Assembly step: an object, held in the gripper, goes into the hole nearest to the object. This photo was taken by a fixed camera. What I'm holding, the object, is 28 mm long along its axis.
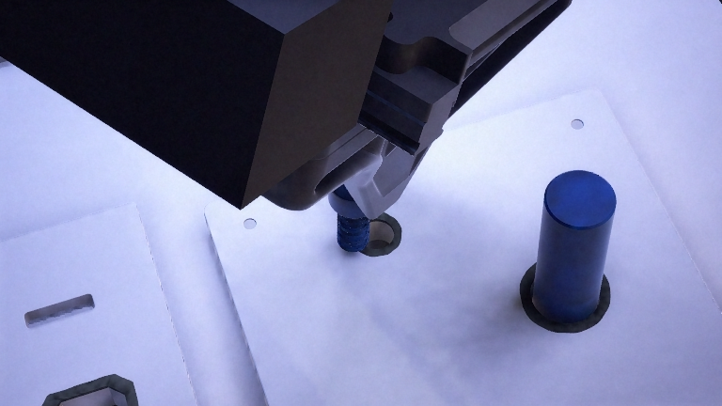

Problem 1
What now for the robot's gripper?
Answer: Swing the object's tail end 3.2 degrees to the left, pivoting on its lower end. Move the object 6 mm to the right and 2 mm away from the viewer. Then slide it straight in.
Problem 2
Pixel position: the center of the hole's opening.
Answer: (376, 233)
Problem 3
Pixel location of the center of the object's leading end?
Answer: (353, 239)
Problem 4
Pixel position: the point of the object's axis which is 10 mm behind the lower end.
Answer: (353, 218)
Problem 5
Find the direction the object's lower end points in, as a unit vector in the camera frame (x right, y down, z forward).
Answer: [-0.02, 0.53, 0.85]
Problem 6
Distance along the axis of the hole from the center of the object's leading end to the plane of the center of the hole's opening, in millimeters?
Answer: 1 mm
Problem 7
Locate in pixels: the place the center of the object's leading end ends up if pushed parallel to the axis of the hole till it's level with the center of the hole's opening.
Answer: (353, 241)
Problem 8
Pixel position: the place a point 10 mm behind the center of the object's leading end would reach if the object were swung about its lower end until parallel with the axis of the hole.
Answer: (351, 218)
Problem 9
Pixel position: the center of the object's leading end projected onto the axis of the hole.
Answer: (376, 232)
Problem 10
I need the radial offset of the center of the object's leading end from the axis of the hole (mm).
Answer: 6 mm
